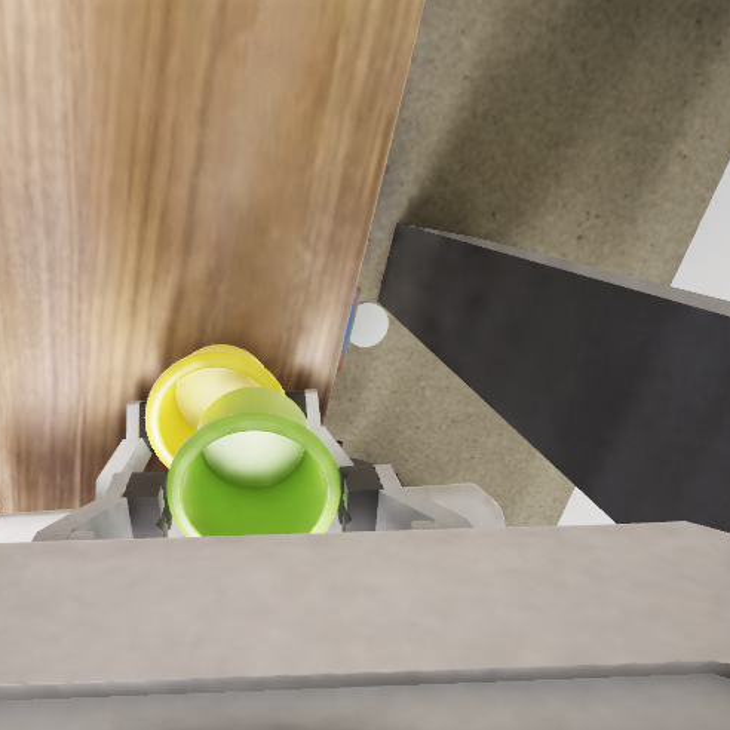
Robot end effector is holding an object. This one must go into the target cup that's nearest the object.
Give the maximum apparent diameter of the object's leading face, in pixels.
114
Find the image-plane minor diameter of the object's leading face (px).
103
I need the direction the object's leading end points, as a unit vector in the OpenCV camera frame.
[-0.03, -0.49, 0.87]
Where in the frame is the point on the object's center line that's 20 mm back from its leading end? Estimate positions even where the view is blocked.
(253, 468)
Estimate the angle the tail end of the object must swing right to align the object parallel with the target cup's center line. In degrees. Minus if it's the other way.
0
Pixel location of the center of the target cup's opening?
(218, 425)
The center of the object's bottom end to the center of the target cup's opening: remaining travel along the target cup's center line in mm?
18 mm
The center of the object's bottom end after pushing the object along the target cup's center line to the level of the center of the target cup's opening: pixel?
(253, 420)
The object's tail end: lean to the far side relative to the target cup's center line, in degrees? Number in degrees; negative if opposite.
1
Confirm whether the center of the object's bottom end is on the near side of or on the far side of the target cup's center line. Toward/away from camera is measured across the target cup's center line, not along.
Near side
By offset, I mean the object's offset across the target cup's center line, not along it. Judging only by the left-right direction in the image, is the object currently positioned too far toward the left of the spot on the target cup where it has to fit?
No
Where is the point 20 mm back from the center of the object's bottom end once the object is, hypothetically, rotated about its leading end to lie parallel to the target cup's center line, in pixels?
(254, 466)
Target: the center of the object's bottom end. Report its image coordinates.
(253, 440)
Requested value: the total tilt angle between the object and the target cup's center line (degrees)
1
